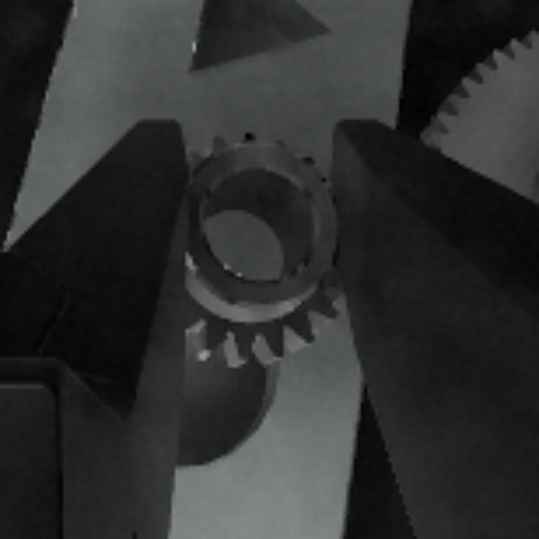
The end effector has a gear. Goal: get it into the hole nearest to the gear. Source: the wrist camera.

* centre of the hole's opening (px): (178, 354)
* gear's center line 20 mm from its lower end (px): (258, 223)
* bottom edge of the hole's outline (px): (180, 467)
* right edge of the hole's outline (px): (279, 354)
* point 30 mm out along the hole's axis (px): (193, 319)

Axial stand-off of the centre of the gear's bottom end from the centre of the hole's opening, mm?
Can't tell exactly when looking along the axis: roughly 5 to 20 mm. A side view would settle it.
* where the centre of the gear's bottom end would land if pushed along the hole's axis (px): (225, 278)
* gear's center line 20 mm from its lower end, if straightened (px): (256, 218)

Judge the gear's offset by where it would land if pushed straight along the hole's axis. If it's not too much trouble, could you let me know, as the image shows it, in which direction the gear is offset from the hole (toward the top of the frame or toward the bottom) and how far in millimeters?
Toward the top of the frame, 8.6 mm

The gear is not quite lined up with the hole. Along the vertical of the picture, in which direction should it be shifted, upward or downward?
Downward

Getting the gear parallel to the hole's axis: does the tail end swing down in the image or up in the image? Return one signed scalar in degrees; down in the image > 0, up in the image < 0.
-1
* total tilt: 1 degree
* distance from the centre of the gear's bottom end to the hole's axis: 10.4 mm
